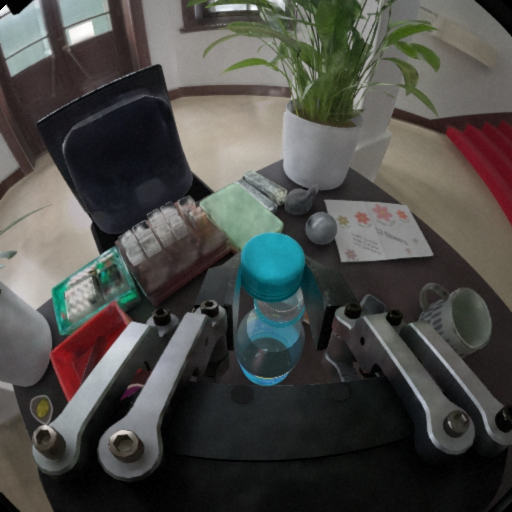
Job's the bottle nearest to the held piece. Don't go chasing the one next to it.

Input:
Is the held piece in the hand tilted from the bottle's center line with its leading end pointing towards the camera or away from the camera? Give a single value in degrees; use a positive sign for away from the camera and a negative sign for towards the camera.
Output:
-3
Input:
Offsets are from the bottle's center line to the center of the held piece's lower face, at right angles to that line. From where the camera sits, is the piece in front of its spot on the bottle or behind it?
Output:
behind
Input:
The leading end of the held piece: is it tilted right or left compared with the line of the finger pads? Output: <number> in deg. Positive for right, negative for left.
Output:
0
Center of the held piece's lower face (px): (270, 274)
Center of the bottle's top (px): (282, 291)
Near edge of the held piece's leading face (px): (265, 302)
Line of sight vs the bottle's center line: 26 degrees
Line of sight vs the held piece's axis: 32 degrees
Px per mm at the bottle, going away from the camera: 1.7
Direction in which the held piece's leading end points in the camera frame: [-0.02, 0.59, 0.81]
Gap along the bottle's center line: 0.52 cm
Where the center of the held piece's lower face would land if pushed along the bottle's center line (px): (270, 279)
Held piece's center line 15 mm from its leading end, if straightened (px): (272, 259)
